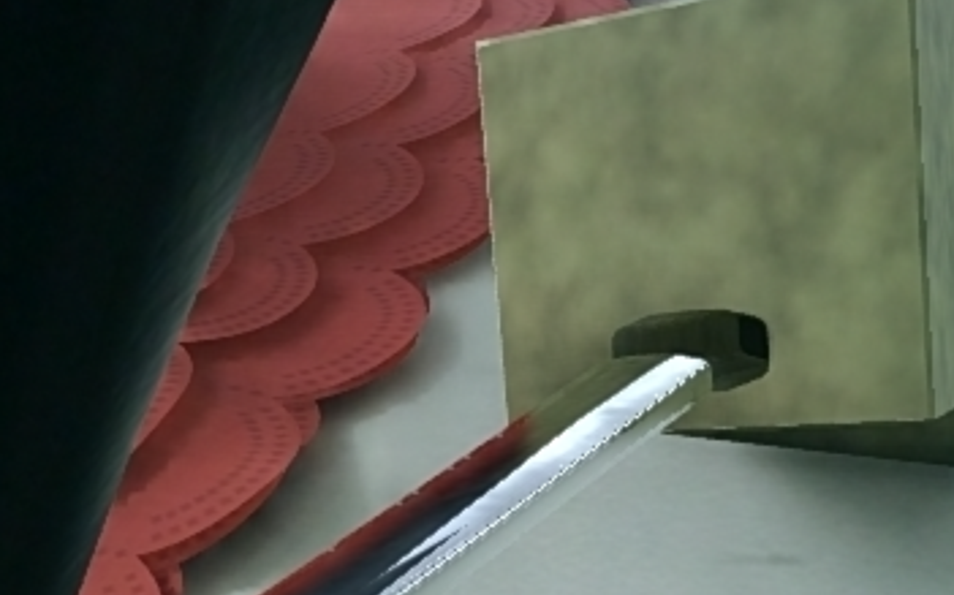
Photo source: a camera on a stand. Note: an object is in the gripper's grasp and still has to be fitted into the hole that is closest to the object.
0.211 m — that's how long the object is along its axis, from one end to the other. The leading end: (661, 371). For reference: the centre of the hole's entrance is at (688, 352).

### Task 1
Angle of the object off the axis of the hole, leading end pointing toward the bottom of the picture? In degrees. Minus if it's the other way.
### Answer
-10
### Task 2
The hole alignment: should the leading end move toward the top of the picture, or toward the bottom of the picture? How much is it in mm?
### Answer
up, 1.1 mm
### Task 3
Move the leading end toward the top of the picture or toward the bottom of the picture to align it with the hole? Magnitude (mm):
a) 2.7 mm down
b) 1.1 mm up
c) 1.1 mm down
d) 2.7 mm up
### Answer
b
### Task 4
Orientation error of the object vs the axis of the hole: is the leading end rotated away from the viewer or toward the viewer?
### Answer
toward
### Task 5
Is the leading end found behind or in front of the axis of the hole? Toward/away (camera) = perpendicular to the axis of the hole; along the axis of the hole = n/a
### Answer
behind
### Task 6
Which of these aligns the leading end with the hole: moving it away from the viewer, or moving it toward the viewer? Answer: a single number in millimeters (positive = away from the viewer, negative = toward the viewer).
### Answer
-1.4
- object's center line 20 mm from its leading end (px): (559, 443)
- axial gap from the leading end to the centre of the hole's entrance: 3.9 mm
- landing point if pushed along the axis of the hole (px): (676, 367)
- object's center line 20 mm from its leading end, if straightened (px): (573, 392)
